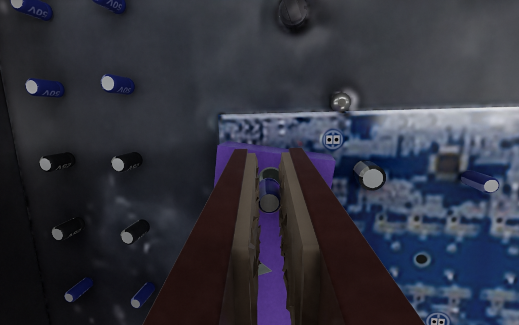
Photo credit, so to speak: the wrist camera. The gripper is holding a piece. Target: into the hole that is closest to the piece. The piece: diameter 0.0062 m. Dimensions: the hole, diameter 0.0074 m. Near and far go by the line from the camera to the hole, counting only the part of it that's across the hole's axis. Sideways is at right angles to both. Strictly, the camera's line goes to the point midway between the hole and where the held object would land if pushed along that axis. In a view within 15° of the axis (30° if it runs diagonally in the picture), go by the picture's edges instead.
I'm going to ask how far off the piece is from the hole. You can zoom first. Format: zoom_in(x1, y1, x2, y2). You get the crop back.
zoom_in(230, 130, 330, 230)
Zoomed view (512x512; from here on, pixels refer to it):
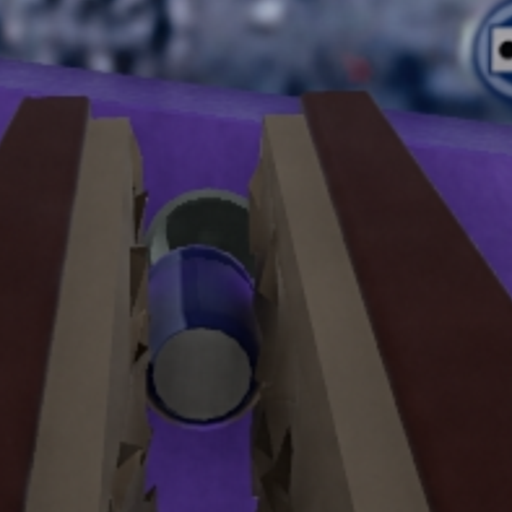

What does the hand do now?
Tilt the piece's rear end 9 degrees left, pivoting on its leading end. Then slide it straight in.
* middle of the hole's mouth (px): x=211, y=256
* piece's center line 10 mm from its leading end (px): x=201, y=367
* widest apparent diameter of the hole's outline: 122 px
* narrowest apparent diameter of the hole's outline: 116 px
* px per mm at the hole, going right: 16.4
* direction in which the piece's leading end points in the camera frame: [0.01, -0.25, 0.97]
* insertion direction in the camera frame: [0.15, -0.18, 0.97]
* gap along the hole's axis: 9 mm
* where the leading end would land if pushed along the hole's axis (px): x=213, y=257
